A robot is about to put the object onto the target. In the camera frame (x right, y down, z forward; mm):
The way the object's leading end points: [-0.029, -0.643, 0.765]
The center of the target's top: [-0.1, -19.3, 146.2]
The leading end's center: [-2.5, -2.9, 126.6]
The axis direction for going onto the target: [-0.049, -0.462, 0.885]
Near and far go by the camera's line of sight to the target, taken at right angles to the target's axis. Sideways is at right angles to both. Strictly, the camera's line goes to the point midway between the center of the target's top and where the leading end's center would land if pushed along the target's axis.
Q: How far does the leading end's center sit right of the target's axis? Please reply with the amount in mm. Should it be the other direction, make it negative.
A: -4.1

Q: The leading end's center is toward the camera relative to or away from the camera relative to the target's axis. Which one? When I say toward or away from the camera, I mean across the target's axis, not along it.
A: away

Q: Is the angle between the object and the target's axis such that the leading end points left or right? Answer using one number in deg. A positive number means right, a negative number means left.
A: 2.2

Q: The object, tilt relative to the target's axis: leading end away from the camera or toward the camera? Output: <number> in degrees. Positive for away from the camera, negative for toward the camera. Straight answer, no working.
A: -12.3
